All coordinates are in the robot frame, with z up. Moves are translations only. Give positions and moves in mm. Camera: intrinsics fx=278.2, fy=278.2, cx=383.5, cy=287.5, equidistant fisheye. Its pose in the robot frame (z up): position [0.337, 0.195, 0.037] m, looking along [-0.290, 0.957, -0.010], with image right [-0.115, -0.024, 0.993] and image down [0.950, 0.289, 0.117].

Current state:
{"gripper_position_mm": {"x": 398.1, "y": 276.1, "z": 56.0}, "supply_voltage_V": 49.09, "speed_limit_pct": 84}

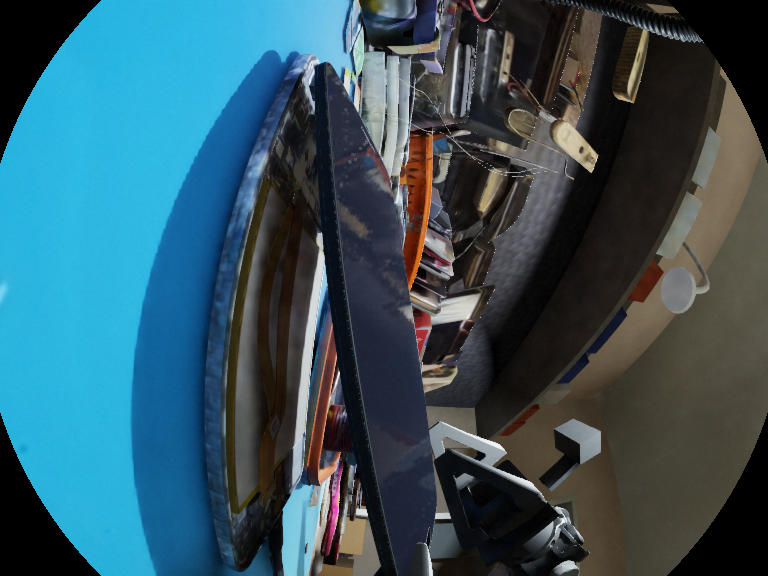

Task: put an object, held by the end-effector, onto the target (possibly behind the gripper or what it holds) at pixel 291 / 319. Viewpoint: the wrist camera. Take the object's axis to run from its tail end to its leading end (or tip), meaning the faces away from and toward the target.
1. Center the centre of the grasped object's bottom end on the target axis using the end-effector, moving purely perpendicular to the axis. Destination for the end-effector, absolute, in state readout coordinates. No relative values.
{"x": 389.1, "y": 280.5, "z": 56.0}

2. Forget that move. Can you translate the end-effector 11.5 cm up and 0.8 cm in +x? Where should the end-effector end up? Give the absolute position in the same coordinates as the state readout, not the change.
{"x": 406.1, "y": 276.1, "z": 171.0}
